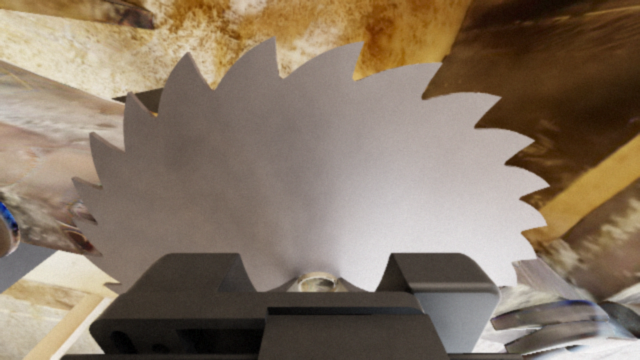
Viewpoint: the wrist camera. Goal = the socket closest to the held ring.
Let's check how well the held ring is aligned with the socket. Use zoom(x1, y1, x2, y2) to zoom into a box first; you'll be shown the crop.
zoom(270, 250, 370, 350)
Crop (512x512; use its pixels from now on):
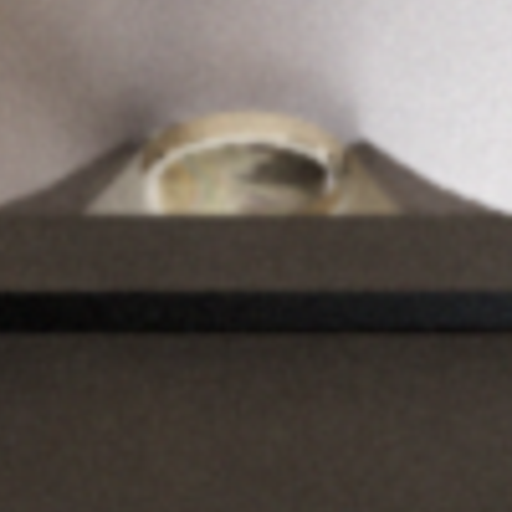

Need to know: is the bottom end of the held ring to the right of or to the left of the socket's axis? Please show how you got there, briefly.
Leading end at (246, 172), socket at (223, 182)
Gap along the axis ≈ 1.6 mm
Pushed straight in, it lands at (246, 162)
Its miss has a component of 22.6 px to the right
Scale that way ≈ 6.93 px/mm
Offset = 22.6 / 6.93 = 3.3 mm
Final answer: Right

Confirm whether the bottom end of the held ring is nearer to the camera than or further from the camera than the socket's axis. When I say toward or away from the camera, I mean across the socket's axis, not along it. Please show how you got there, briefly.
Leading end at (246, 172), socket at (223, 182)
Gap along the axis ≈ 1.6 mm
Pushed straight in, it lands at (246, 162)
Its miss has a component of 20.9 px nearer to the camera
Scale that way ≈ 4.17 px/mm
Offset = 20.9 / 4.17 = 5.0 mm
Final answer: Nearer
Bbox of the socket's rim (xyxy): [118, 117, 327, 242]
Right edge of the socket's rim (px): (328, 182)
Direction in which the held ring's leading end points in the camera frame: [0.00, -0.56, 0.83]
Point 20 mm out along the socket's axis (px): (221, 329)
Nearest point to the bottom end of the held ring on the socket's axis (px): (223, 193)
